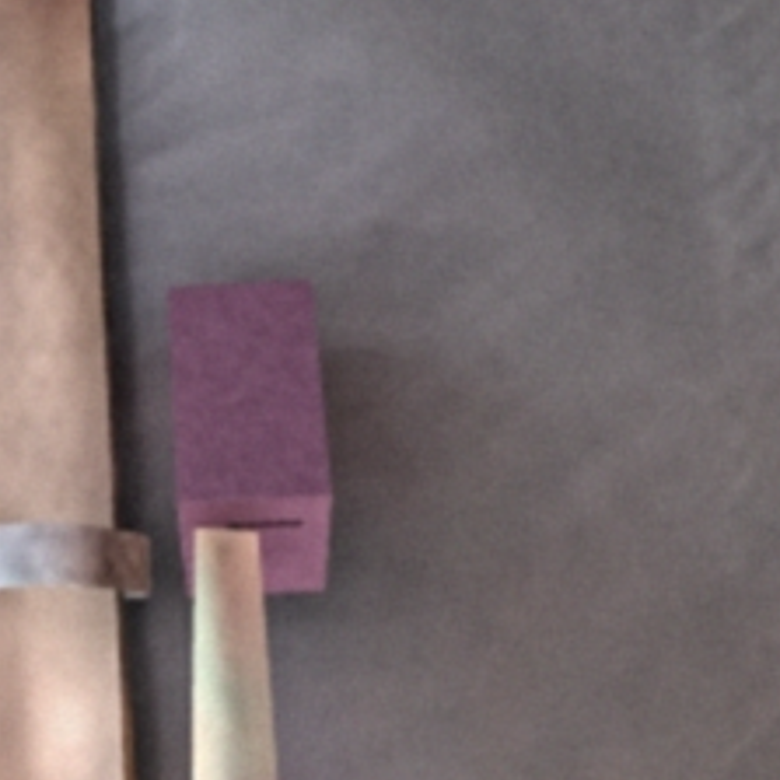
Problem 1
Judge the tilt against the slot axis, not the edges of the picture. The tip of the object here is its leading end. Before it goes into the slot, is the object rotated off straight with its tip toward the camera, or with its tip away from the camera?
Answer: It's rotated with its tip away from the camera.
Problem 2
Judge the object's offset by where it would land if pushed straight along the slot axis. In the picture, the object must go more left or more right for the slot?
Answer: More right
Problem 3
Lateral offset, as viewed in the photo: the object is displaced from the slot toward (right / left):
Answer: Left
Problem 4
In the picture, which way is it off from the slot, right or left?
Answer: left
